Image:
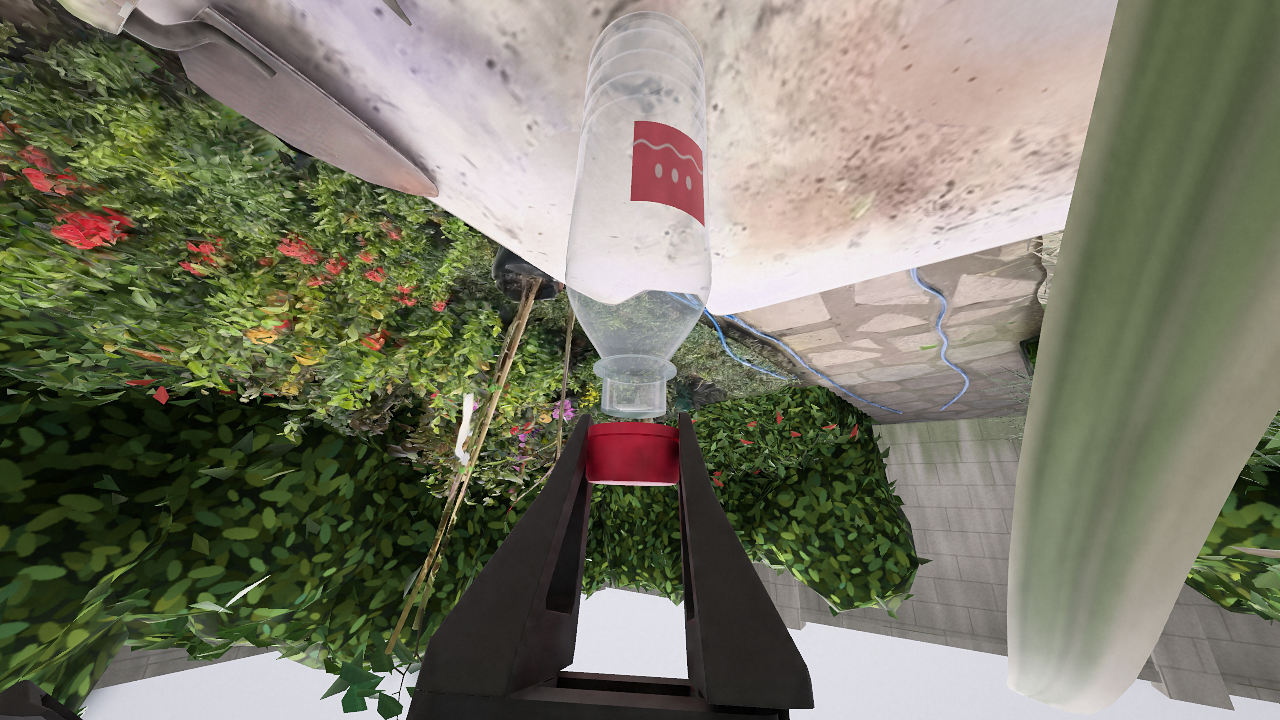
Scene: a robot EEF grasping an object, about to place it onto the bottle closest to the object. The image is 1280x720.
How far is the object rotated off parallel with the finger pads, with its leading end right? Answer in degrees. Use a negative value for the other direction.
0
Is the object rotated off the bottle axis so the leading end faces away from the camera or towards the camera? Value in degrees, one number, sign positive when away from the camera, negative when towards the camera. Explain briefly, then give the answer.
If it were straight, the object would be seen about 80° from end-on
It's seen about 81° from end-on
Its back end leans 81 - 80 = 1° away from the camera, so its leading end points towards the camera
=> -1
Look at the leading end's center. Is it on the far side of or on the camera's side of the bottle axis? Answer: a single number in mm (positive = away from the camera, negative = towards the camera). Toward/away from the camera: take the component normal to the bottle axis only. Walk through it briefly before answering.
Leading end at (633, 430), bottle at (633, 411)
Gap along the axis ≈ 8.8 mm
Pushed straight on, it lands at (634, 405)
Its miss has a component of 5.9 px towards the camera
Scale that way ≈ 0.63 px/mm
Offset = 5.9 / 0.63 = 9.4 mm
=> -9.4
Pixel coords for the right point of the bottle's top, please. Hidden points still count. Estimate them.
(666, 412)
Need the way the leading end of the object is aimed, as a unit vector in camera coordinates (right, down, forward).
[0.03, -0.94, 0.33]
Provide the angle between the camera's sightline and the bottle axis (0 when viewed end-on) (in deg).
77
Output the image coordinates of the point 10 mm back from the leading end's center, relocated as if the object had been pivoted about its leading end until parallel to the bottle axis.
(632, 459)
